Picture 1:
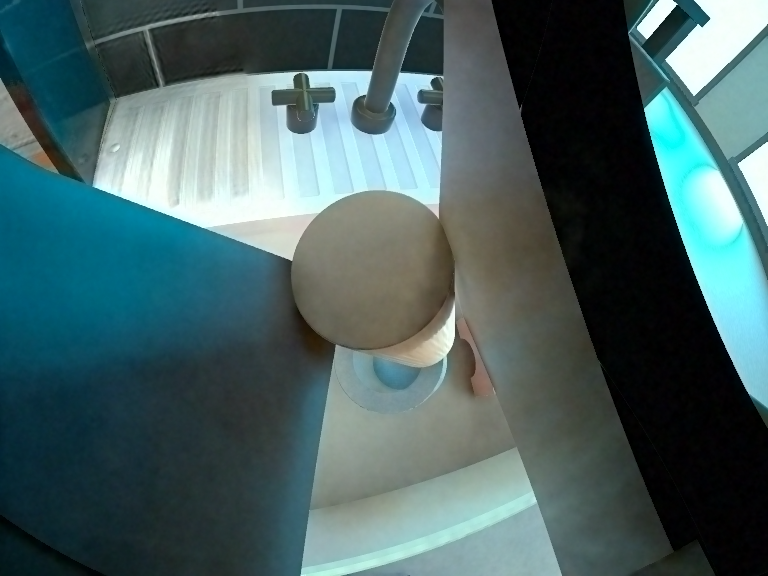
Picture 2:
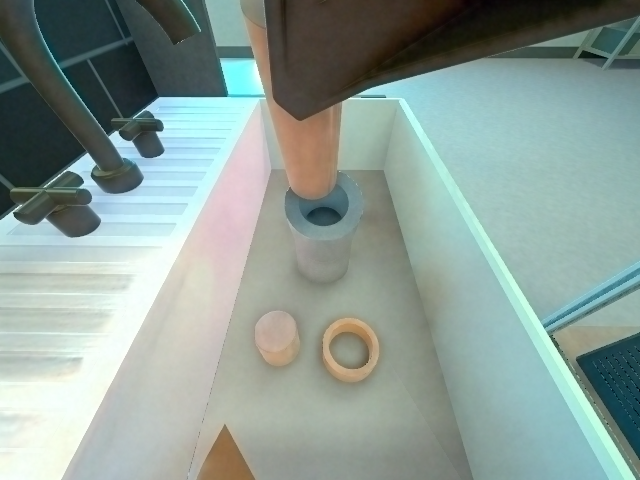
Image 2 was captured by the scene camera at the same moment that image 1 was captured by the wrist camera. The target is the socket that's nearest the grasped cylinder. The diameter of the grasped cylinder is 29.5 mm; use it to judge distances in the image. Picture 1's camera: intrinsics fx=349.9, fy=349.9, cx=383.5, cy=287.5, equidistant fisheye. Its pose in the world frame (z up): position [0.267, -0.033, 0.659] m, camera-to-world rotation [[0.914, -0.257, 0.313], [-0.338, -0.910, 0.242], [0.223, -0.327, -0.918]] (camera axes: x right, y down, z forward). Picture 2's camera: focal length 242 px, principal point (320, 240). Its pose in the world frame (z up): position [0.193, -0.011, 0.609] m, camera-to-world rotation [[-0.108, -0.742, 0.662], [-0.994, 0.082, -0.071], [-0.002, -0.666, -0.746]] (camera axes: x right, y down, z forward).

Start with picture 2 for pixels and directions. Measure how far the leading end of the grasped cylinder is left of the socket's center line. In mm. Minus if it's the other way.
6.2
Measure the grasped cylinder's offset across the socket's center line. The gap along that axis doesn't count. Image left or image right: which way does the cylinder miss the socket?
Image left
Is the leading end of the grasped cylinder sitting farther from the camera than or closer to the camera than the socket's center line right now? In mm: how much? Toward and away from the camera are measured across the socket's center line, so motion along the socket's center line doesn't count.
Farther, 16.4 mm
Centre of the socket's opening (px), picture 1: (387, 357)
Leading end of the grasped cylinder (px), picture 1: (419, 332)
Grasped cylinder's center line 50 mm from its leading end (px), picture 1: (402, 309)
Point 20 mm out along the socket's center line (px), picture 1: (377, 355)
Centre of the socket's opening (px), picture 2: (323, 202)
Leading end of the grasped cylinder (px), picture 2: (312, 178)
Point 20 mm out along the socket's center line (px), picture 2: (323, 185)
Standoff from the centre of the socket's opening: 1.5 mm
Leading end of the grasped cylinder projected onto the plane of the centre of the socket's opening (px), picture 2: (312, 179)
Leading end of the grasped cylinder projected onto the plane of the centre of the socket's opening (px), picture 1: (419, 332)
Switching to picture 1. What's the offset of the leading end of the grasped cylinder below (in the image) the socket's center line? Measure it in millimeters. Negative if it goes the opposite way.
-10.5
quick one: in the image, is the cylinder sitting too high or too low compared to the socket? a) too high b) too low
a
